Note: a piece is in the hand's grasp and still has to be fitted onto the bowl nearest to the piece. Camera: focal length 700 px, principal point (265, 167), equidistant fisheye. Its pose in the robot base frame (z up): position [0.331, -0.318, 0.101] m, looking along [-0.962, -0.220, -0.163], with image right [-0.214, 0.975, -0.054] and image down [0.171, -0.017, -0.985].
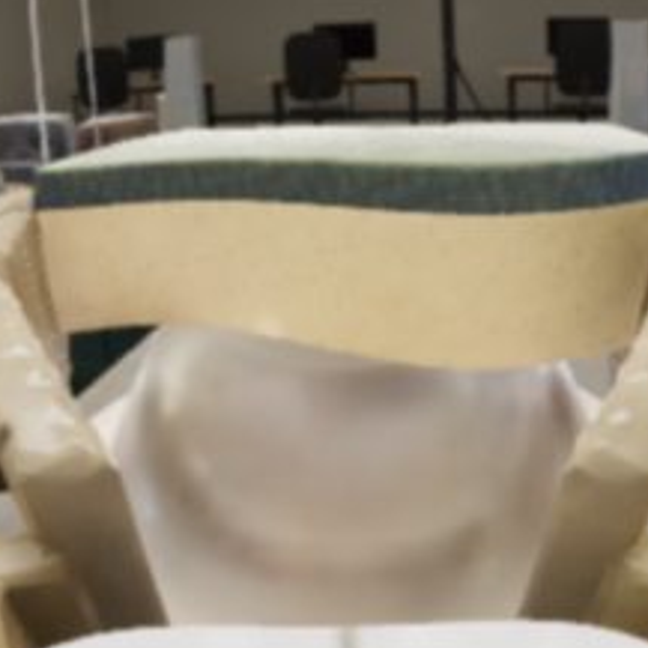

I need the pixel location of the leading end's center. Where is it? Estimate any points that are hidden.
(348, 291)
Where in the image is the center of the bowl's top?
(350, 302)
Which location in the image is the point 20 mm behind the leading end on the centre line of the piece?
(345, 192)
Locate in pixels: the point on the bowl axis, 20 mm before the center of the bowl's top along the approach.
(348, 211)
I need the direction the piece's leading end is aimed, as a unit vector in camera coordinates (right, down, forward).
[0.06, 0.99, 0.12]
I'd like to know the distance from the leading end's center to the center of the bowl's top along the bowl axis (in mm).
5.7 mm
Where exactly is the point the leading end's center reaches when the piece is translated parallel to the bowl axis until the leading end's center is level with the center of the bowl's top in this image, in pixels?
(349, 317)
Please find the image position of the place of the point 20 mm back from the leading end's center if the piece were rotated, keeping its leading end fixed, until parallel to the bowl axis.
(345, 193)
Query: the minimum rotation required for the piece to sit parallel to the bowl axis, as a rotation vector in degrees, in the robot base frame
[-1, 3, 0]
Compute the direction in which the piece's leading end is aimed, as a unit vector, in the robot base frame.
[0.04, 0.01, -1.00]
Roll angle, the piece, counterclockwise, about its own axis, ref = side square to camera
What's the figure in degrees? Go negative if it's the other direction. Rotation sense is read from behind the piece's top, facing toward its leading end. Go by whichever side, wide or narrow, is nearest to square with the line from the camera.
-15
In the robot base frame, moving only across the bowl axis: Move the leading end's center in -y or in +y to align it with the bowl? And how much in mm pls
-y, 0.6 mm
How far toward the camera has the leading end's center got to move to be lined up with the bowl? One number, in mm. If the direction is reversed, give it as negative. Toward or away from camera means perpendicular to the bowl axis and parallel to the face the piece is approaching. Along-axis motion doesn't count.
-8.6
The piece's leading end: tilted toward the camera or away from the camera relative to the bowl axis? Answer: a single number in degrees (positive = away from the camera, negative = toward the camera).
-3
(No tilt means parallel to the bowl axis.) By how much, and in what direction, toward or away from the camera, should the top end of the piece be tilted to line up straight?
3° toward the camera
